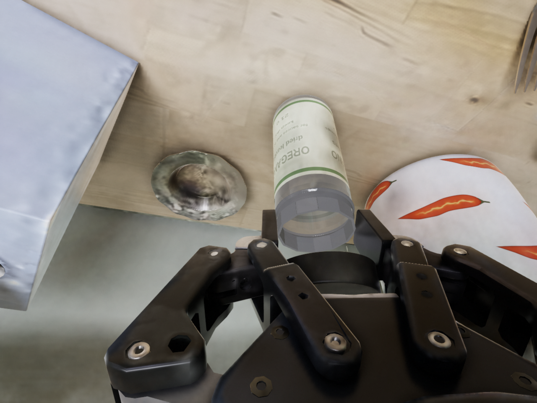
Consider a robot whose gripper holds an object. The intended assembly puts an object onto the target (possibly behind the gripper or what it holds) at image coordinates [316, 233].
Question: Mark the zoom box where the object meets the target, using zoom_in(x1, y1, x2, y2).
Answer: zoom_in(230, 170, 410, 350)
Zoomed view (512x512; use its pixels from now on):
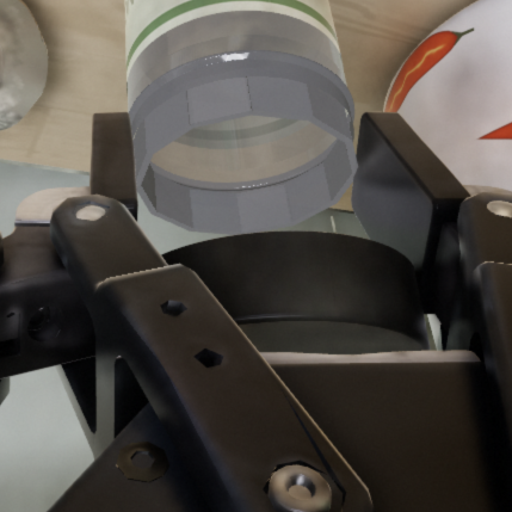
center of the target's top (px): (245, 179)
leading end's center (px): (265, 289)
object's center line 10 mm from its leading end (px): (272, 346)
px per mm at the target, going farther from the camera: 2.7
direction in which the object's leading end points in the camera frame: [-0.02, -0.84, 0.55]
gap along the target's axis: 26.7 mm
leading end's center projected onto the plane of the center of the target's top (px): (246, 162)

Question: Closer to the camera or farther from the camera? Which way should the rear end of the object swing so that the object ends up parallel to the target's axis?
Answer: closer

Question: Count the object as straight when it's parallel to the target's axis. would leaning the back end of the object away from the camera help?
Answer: no

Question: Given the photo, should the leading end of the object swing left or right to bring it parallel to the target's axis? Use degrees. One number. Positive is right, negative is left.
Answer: -1

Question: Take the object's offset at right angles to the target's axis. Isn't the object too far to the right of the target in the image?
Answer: Yes

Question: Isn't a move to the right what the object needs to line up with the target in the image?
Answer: No

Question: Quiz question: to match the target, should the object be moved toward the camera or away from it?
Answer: Away from it
